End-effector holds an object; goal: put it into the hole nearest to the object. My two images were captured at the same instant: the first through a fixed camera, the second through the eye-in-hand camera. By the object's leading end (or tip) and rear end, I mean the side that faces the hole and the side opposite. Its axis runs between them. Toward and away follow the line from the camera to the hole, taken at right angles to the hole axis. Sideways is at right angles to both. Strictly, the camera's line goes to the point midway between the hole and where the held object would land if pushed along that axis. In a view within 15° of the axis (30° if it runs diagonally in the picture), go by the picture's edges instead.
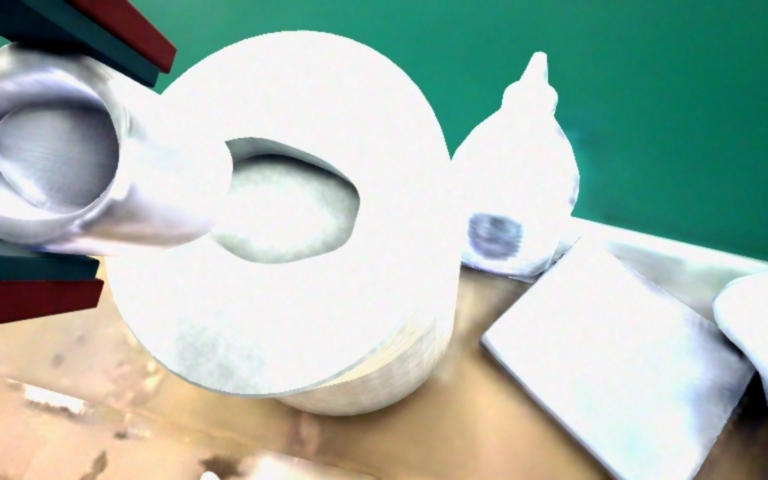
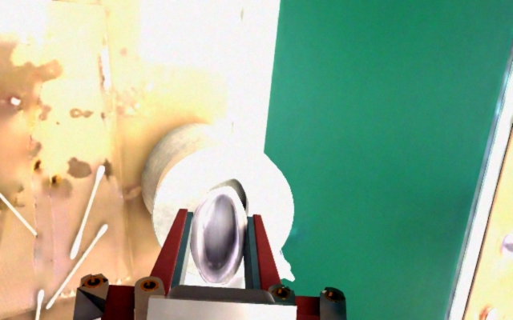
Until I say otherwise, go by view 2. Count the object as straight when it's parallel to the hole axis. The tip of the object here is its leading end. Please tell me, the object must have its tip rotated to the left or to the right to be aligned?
To the left.
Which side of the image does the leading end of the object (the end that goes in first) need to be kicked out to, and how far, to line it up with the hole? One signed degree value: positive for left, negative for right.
4°
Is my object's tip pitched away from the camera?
Yes.
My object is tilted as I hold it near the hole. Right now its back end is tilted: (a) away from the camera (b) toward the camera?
b
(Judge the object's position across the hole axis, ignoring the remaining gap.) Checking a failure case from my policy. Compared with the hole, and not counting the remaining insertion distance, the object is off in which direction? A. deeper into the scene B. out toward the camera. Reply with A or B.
B
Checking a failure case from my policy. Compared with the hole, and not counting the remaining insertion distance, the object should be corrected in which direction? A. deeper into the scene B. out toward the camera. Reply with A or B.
A
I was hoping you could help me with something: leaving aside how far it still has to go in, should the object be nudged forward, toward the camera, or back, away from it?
back
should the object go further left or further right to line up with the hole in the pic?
further right
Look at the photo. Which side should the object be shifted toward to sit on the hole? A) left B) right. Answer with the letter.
B
